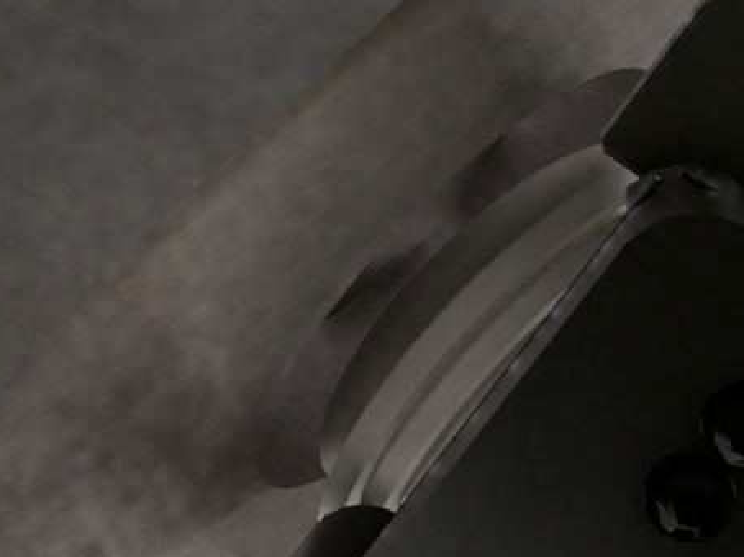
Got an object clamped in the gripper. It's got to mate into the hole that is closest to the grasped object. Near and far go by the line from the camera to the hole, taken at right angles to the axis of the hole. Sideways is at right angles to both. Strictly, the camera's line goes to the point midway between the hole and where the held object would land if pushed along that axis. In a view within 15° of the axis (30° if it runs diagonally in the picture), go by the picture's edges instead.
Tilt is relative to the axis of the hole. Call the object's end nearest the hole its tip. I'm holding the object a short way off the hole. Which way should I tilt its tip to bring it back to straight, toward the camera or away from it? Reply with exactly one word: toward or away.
toward
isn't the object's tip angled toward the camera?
no
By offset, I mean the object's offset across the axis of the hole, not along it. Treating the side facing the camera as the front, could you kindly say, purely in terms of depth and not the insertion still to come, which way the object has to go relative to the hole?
Toward the front
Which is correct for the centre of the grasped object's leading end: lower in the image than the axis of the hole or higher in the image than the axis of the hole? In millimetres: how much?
0.7 mm lower
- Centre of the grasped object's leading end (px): (506,319)
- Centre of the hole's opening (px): (475,283)
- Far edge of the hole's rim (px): (518,324)
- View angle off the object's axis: 69°
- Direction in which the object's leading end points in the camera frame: [-0.67, -0.60, 0.45]
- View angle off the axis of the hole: 75°
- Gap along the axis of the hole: 6.5 mm
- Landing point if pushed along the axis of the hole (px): (477,290)
